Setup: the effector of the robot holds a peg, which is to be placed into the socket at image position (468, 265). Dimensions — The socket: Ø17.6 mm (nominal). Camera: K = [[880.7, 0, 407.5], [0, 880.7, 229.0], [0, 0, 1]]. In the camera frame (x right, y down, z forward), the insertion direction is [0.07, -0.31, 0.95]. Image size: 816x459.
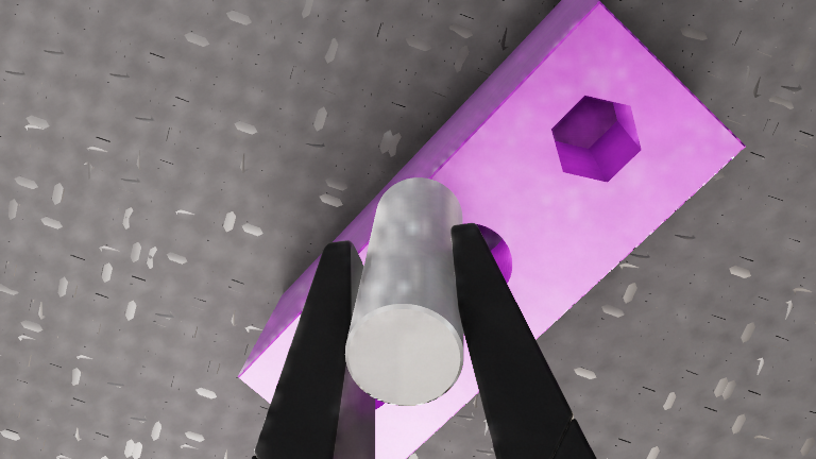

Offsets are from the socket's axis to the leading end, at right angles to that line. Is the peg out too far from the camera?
No
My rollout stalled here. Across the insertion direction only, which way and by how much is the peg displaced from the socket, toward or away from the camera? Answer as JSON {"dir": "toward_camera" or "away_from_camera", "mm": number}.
{"dir": "toward_camera", "mm": 12.4}
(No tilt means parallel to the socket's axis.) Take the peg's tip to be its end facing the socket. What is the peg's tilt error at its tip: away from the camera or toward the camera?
The tip is off by 5.4° toward the camera.
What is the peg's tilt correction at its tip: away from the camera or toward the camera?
The tip needs 5.4° away from the camera.
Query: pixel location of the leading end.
(419, 217)
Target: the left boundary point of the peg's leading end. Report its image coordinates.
(376, 213)
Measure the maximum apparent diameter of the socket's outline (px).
88 px
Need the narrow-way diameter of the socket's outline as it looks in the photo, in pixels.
82 px
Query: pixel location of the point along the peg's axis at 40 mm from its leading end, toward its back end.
(407, 324)
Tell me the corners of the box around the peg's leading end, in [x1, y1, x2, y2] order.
[376, 176, 462, 256]
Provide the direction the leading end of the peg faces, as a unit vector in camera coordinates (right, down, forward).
[0.05, -0.40, 0.92]
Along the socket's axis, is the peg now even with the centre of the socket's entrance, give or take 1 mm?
No
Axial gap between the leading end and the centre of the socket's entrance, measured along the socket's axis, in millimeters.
10.7 mm
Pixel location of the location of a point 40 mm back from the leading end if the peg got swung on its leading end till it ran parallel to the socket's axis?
(403, 300)
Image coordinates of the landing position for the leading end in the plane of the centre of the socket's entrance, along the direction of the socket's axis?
(422, 201)
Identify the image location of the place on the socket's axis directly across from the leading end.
(468, 284)
